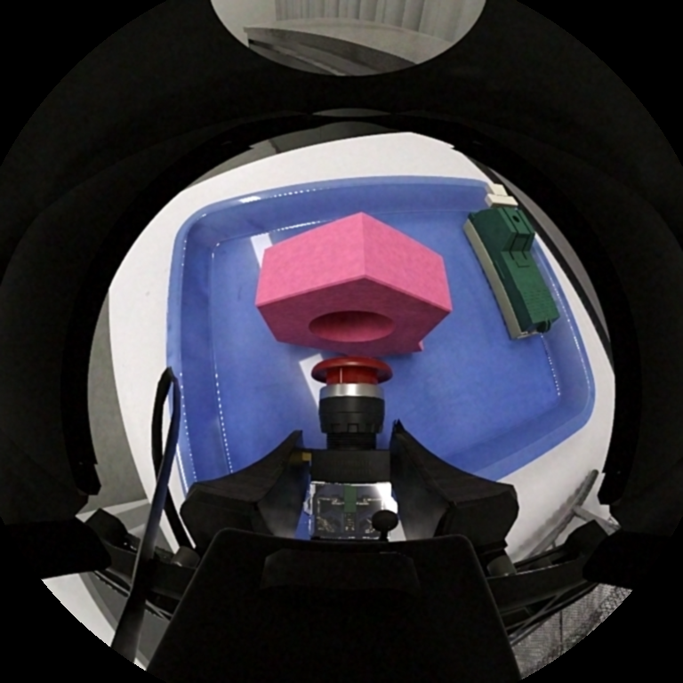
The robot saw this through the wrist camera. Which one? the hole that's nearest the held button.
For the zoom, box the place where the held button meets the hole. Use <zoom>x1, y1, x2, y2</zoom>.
<zoom>190, 180, 560, 550</zoom>
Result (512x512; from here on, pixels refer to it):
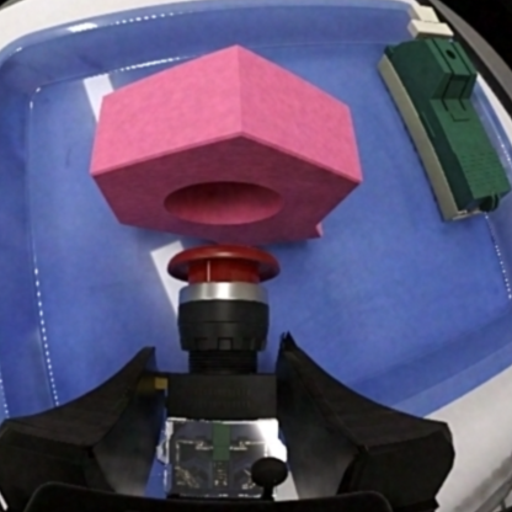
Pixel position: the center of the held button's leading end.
[223, 255]
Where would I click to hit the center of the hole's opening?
[223, 206]
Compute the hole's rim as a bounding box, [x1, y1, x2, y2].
[163, 181, 284, 224]
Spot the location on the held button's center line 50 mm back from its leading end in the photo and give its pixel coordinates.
[222, 409]
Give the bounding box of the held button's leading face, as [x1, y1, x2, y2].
[176, 239, 270, 268]
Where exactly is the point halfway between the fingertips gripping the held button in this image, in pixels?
[218, 370]
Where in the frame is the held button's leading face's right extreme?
[270, 255]
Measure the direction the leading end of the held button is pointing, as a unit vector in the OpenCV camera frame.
[0.02, -0.92, 0.39]
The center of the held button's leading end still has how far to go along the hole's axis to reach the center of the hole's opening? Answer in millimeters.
15.8 mm
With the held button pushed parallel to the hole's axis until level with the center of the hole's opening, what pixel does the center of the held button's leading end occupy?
[223, 211]
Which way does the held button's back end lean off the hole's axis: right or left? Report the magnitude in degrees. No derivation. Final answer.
0 degrees
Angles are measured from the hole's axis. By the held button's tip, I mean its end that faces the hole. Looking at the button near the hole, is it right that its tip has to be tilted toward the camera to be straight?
Yes
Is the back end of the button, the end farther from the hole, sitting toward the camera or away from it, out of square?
Toward the camera
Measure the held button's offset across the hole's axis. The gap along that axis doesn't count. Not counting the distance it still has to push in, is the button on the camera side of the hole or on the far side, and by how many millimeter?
On the far side, 5.0 mm.
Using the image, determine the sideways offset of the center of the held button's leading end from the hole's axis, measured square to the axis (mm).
5.0 mm
